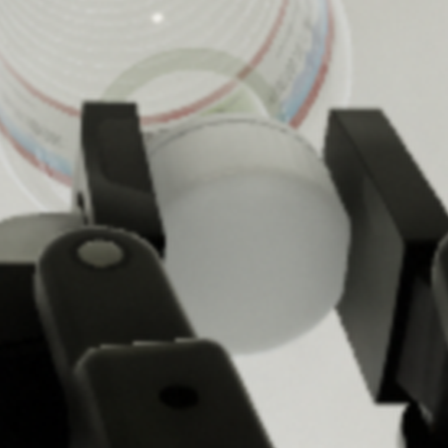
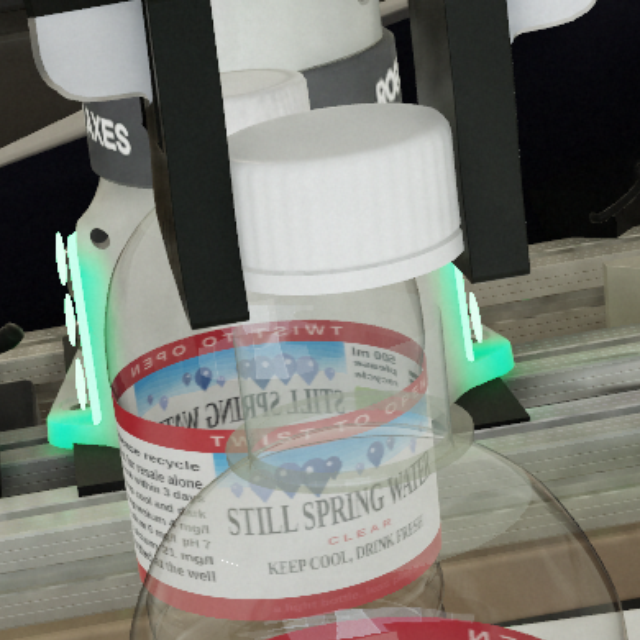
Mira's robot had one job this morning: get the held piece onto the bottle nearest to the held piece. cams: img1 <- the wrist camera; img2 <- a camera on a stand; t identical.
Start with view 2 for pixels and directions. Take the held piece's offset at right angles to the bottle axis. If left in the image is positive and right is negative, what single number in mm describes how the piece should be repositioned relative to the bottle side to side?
+2 mm
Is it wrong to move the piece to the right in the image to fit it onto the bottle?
Yes
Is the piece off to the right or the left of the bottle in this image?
The right
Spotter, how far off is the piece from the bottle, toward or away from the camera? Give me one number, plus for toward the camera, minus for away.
-1 mm
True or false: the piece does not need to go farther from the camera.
True
